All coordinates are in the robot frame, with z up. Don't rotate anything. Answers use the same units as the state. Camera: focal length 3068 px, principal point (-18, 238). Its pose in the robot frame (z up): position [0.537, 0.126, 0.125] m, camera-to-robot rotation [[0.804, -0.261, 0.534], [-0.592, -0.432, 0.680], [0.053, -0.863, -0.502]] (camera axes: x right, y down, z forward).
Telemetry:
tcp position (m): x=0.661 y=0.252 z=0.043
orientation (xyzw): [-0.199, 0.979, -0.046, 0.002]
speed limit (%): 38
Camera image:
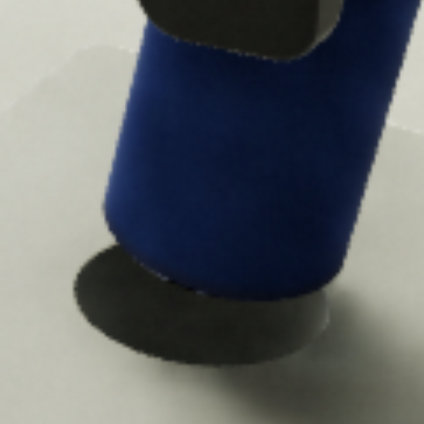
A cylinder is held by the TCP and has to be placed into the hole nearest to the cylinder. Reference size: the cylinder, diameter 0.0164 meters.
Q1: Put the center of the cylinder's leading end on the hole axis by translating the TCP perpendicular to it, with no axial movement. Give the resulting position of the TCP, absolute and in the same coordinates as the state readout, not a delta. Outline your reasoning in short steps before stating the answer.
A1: Now at x=0.661 y=0.252 z=0.043
Move by x=-0.002 y=0.000 z=0.000
x: 0.661 - 0.002 = 0.659
y: 0.252 + 0.000 = 0.252
z: 0.043 + 0.000 = 0.043
Answer: x=0.659 y=0.252 z=0.043

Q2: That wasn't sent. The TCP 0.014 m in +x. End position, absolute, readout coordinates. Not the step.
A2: x=0.675 y=0.252 z=0.043
